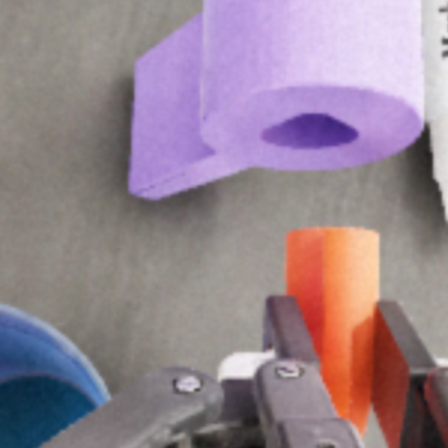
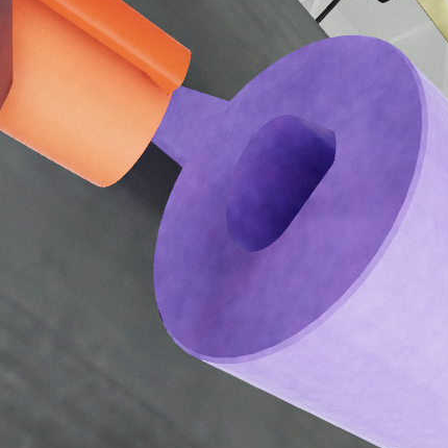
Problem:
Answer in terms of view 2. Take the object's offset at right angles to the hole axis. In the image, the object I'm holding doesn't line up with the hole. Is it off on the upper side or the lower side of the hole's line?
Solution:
lower
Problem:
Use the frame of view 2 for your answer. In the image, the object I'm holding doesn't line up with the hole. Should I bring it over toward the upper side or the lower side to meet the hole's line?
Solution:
upper
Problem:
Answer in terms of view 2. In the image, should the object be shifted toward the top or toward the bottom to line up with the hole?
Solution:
Toward the top
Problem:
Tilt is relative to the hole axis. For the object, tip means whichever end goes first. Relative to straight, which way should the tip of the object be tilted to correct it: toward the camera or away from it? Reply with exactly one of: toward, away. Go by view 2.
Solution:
away
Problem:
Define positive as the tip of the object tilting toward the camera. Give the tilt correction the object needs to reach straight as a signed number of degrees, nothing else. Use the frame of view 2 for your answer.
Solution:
-3
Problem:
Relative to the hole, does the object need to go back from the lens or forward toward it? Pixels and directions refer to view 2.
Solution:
Back from the lens, 4.7 mm.
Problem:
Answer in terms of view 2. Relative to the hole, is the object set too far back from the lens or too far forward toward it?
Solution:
Too far forward toward the lens, 4.7 mm.
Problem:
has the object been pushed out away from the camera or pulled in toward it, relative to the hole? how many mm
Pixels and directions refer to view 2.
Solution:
pulled in toward the camera, 4.7 mm
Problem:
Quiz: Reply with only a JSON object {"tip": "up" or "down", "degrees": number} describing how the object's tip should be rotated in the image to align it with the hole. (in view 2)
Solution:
{"tip": "down", "degrees": 2}
